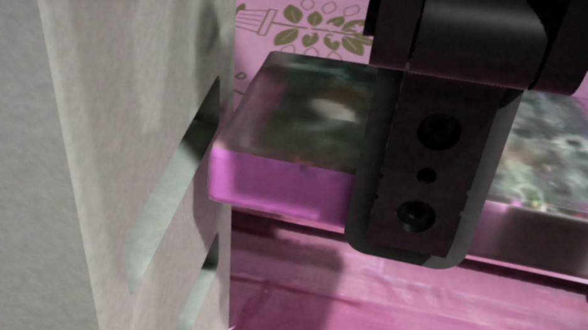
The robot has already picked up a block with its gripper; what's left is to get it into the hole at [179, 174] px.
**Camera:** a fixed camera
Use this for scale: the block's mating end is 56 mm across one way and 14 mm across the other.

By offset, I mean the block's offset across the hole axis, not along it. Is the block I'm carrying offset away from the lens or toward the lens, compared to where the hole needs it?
It's offset away from the lens.
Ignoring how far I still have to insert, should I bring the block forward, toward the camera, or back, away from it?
I should bring it forward.
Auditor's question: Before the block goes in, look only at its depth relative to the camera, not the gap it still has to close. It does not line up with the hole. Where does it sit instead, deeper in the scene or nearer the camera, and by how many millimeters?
Deeper in the scene, 26 mm
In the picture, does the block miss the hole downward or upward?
It misses upward in the picture.
